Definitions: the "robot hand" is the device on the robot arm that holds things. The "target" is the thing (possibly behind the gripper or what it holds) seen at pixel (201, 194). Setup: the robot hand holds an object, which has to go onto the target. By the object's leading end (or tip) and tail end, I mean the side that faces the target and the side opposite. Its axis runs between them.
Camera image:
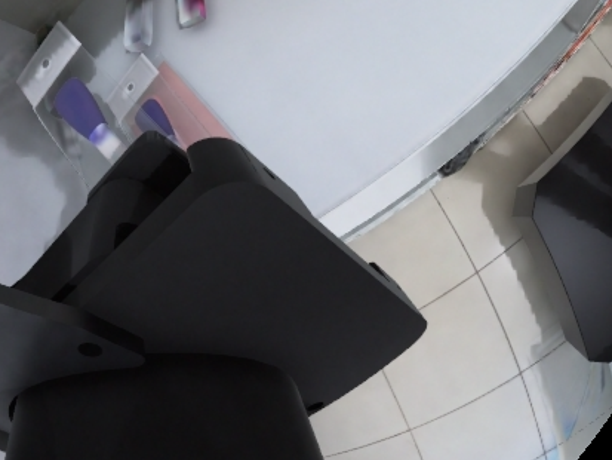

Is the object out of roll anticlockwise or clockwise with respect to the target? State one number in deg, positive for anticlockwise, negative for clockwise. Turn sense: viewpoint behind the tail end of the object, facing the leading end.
1.9

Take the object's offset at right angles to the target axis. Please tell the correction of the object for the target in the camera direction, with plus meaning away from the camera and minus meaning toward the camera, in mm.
-9 mm

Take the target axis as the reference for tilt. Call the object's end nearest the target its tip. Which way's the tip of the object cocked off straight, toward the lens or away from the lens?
Away

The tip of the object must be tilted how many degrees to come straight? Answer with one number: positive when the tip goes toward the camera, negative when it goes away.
+15.0°

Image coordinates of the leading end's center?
[140, 174]

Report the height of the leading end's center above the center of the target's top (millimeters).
37

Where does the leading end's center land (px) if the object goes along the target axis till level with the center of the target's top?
[188, 182]
